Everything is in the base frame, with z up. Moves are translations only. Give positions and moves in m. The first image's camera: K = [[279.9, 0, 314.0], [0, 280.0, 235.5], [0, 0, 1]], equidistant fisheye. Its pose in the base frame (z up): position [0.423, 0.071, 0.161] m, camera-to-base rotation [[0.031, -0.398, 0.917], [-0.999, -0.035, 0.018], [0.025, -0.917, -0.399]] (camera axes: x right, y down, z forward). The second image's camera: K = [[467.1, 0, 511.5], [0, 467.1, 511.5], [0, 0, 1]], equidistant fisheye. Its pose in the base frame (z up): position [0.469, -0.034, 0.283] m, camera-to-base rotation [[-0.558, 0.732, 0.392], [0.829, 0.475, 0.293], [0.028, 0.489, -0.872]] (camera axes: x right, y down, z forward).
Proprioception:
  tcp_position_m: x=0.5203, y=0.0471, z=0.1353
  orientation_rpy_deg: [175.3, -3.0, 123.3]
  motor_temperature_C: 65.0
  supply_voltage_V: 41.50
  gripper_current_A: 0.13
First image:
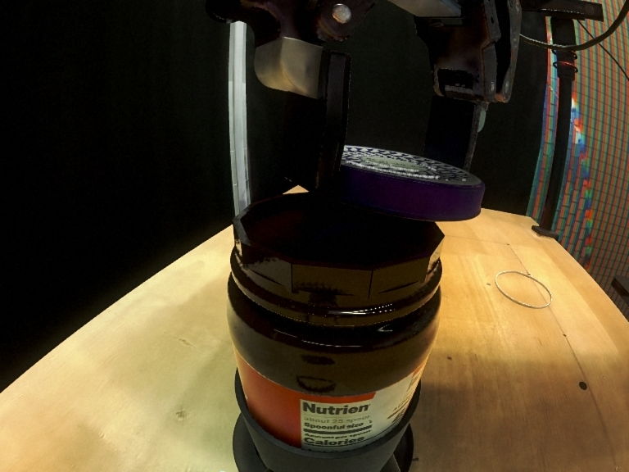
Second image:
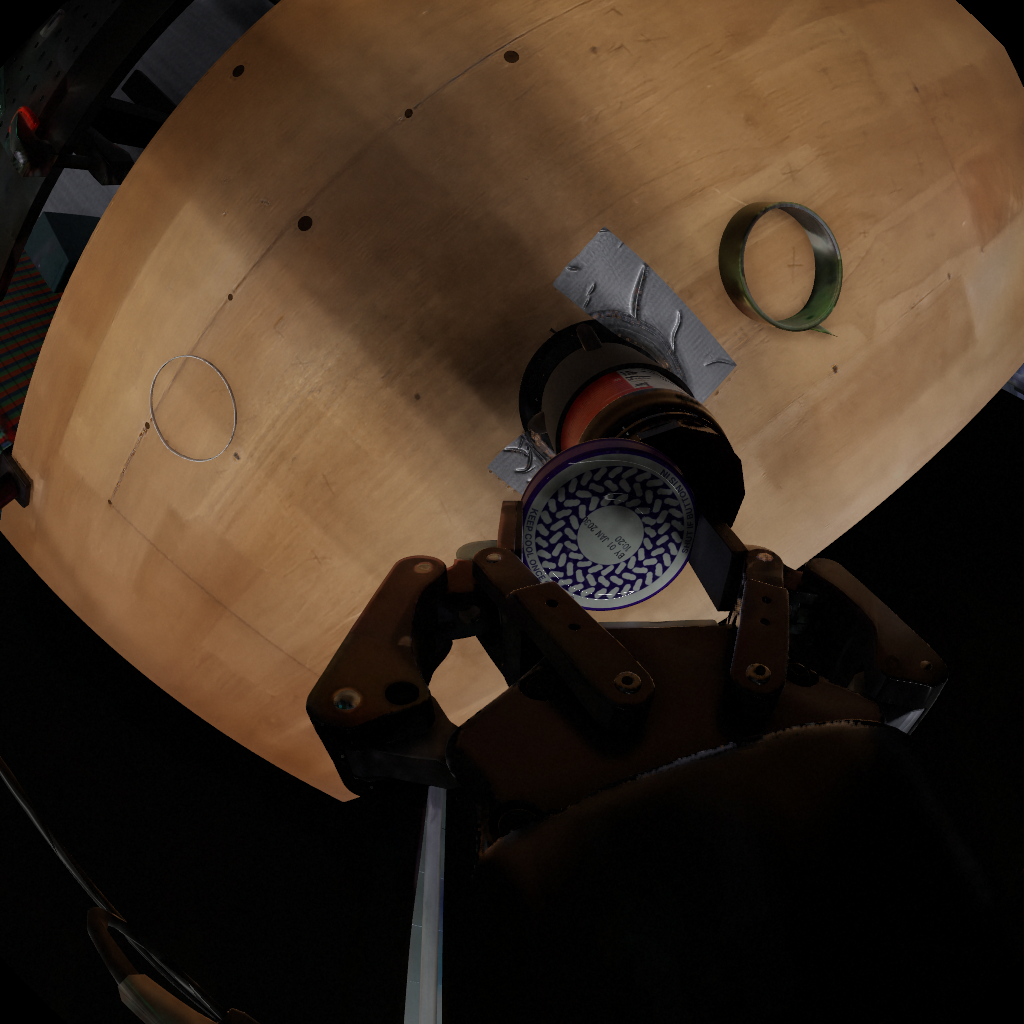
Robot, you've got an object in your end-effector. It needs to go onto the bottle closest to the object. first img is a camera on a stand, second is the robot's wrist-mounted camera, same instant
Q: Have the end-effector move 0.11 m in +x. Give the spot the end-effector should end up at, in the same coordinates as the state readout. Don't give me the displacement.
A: x=0.6303, y=0.0471, z=0.1353
